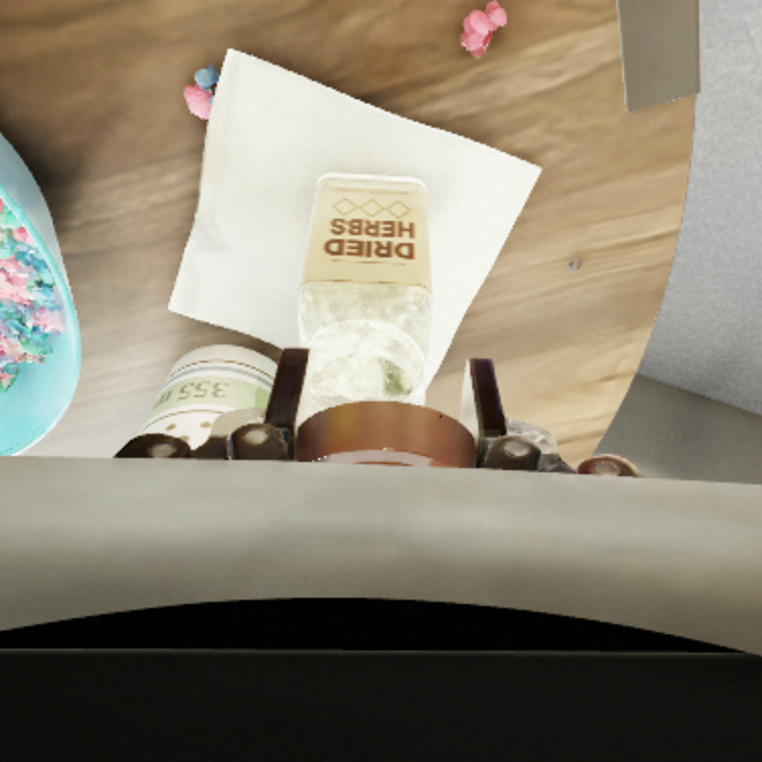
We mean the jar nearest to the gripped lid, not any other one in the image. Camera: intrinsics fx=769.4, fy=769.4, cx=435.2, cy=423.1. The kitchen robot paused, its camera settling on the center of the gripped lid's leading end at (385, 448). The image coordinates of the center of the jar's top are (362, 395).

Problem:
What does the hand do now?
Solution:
Swing the gripped lid's tail end 15° nearer to the camera, pivoting on its leading end. Shift the gripped lid 0.68 cm to the left and 1.92 cm further from the camera. Then push it straight on.
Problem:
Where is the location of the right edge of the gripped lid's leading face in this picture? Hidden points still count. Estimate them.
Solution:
(476, 453)
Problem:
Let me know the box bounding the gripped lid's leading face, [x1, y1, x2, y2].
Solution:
[293, 399, 476, 488]
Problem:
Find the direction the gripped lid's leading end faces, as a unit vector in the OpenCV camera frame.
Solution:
[0.01, -0.86, 0.51]
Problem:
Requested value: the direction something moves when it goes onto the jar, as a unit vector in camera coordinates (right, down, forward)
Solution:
[-0.03, -0.69, 0.72]
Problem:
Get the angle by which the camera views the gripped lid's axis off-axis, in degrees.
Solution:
61
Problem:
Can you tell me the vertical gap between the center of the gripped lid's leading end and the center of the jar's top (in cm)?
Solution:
4.07
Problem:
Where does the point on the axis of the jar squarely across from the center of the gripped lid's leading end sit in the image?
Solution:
(356, 499)
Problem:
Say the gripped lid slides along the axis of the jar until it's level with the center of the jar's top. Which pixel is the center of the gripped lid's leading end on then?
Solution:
(387, 345)
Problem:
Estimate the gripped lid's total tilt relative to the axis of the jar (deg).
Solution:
15
